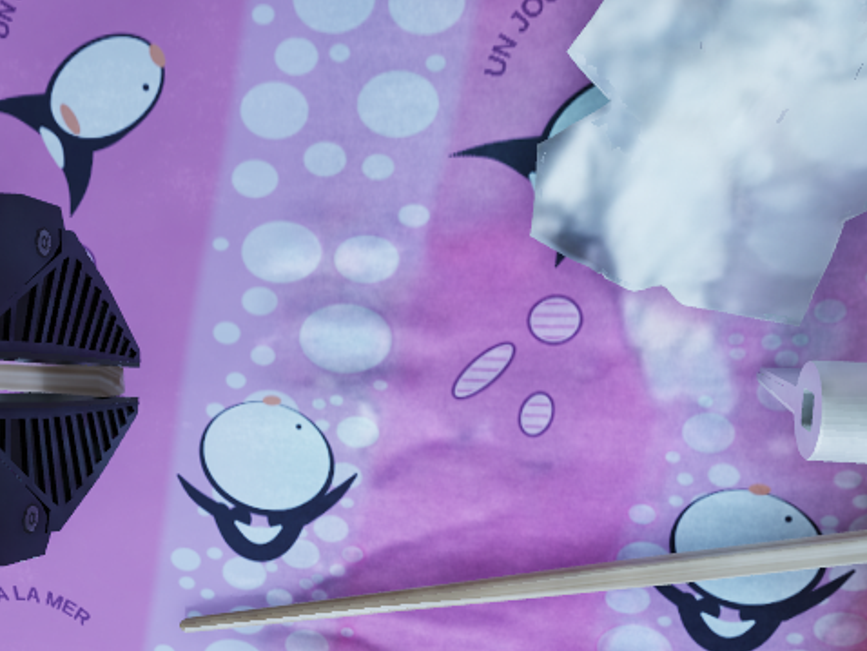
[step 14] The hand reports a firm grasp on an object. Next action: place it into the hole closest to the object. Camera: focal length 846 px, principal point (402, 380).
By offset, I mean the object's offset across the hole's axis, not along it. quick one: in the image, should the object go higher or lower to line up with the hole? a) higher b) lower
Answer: a

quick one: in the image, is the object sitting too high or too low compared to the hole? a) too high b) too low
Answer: b

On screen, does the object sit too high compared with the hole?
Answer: No

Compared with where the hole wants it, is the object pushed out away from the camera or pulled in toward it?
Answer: Pulled in

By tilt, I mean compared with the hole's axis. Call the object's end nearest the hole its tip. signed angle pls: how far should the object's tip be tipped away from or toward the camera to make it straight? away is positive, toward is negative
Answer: +22.8°

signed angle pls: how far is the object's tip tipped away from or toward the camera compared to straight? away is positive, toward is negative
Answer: -22.8°
